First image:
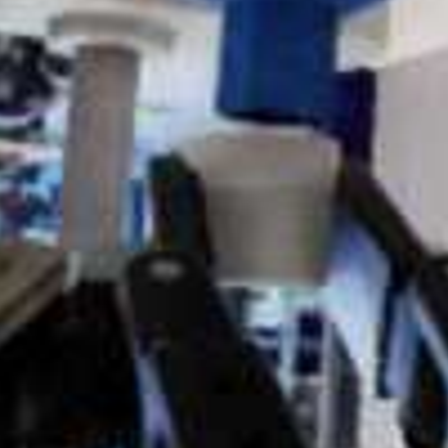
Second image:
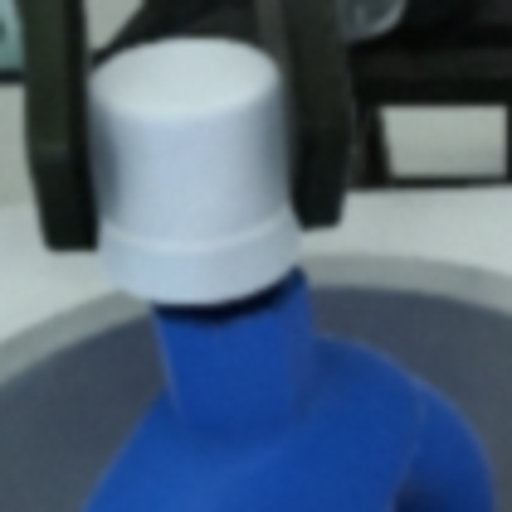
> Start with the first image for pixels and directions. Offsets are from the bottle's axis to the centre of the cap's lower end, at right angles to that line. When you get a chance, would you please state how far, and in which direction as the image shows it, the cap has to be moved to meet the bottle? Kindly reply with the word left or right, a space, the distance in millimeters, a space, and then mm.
right 2.1 mm
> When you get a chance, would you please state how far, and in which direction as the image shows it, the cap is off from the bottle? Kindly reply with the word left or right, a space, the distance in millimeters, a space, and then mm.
left 2.1 mm
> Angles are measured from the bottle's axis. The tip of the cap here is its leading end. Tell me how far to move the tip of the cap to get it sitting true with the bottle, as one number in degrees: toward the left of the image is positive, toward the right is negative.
-4.3°
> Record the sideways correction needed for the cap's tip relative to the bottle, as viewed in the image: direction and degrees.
Right, 4.3°
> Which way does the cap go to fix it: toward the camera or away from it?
Away from the camera, 1.9 mm.
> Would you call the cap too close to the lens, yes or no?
Yes
